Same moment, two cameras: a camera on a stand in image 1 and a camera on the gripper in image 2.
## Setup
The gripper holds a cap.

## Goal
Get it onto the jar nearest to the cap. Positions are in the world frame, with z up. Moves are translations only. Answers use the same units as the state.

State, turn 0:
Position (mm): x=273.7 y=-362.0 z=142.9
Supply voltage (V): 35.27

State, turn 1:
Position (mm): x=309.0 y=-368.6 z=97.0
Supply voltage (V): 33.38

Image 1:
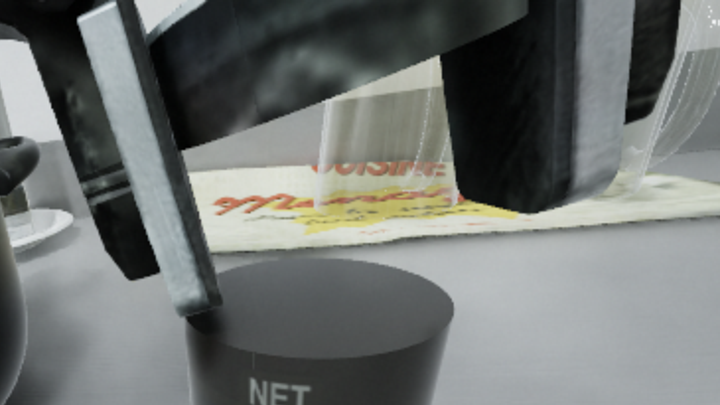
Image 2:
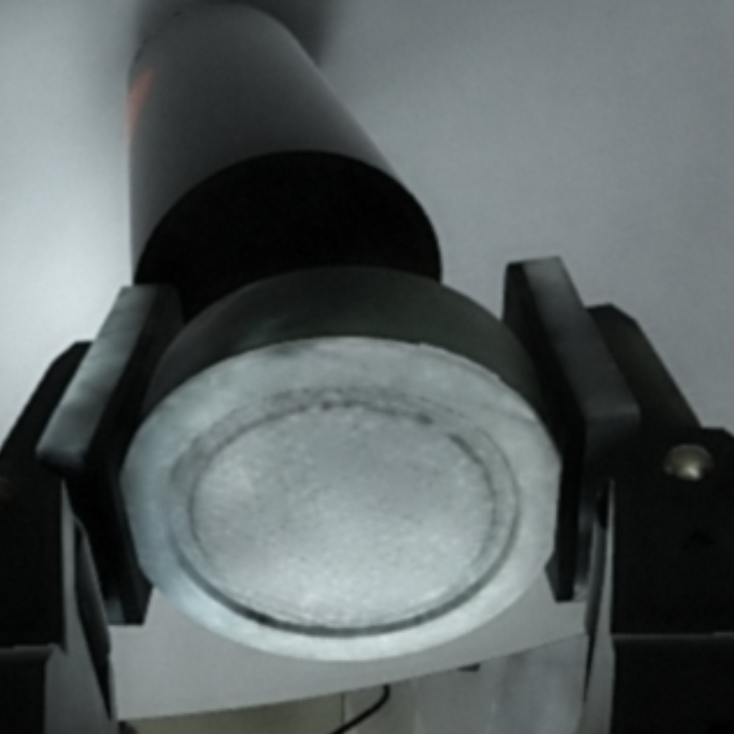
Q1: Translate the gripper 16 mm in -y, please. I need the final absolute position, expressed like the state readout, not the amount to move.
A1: x=309.0 y=-384.6 z=97.0
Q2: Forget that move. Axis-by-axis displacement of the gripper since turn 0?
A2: x=35.3 y=-6.6 z=-45.9
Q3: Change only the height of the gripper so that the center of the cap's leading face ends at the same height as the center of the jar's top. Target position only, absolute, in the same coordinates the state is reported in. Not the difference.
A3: x=309.0 y=-368.6 z=68.2
